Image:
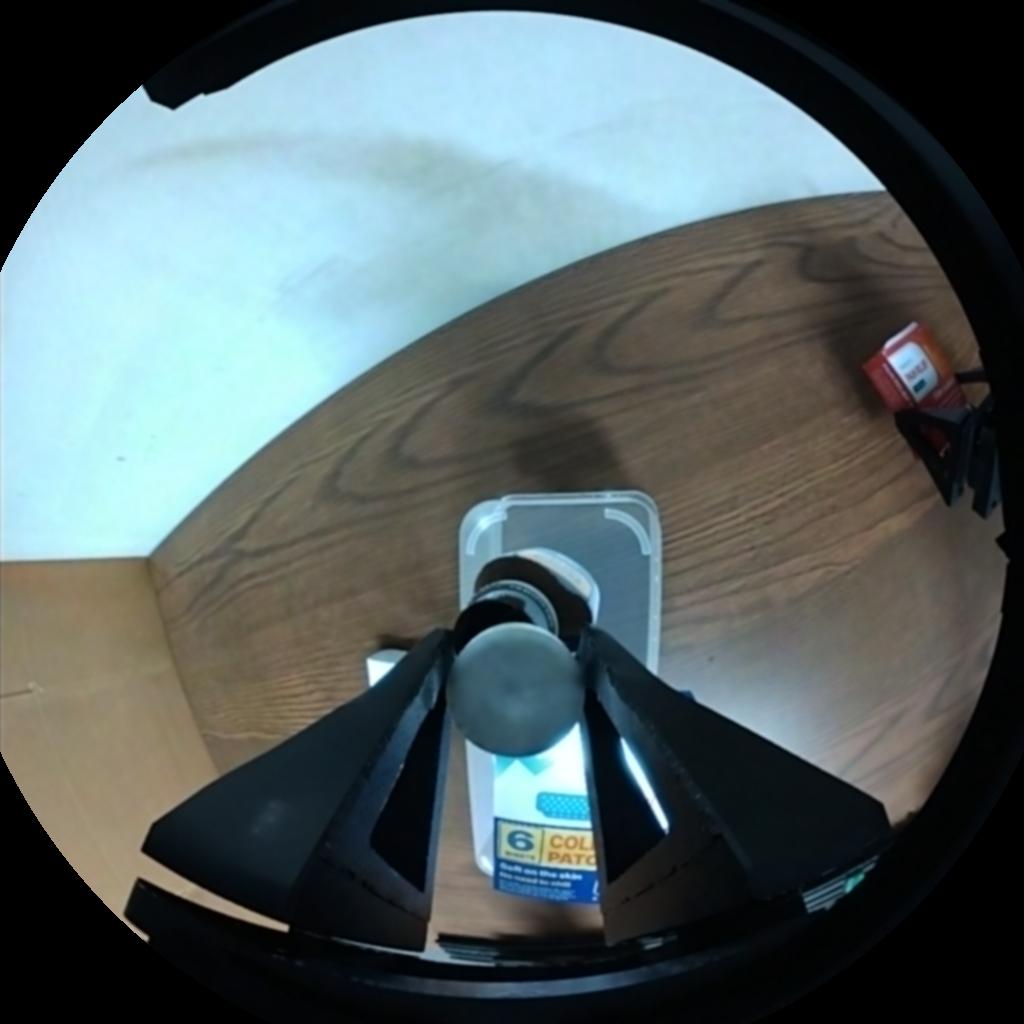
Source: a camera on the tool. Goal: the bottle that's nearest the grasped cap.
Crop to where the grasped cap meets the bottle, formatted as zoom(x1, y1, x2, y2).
zoom(360, 530, 640, 810)
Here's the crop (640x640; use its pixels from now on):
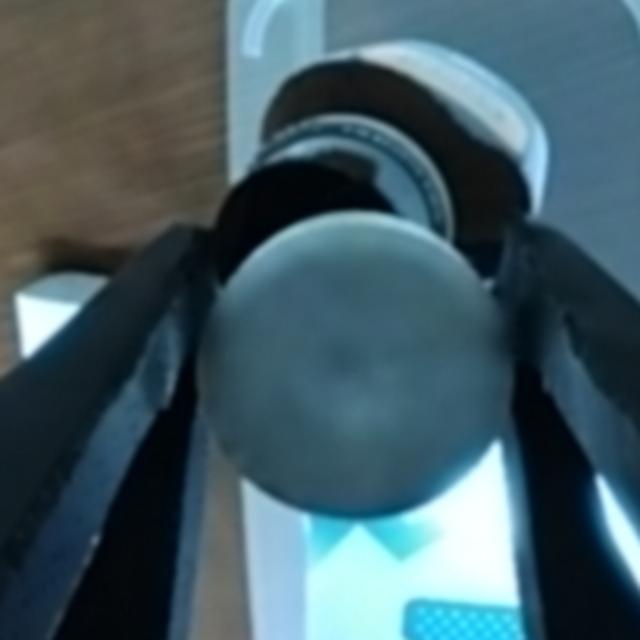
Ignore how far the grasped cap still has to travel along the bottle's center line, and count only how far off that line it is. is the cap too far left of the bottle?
no
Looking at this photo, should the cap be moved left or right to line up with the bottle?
It should be moved left.
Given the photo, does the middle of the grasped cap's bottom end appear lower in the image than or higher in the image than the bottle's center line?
Lower
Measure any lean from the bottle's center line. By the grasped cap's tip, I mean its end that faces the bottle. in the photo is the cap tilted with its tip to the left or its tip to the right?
left
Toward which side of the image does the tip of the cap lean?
Left
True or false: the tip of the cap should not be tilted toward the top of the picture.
False
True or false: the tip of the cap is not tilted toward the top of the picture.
True
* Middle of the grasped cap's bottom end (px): (355, 348)
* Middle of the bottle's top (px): (304, 259)
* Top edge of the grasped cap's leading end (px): (356, 212)
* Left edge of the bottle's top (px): (206, 248)
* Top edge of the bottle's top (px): (303, 156)
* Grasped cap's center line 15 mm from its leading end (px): (355, 380)
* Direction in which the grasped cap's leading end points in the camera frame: [0.01, 0.23, 0.97]
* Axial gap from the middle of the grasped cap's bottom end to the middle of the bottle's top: 0.90 cm
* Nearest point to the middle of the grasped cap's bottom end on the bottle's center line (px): (278, 281)
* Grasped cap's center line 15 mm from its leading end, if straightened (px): (314, 406)
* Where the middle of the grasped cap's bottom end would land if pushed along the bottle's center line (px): (375, 320)
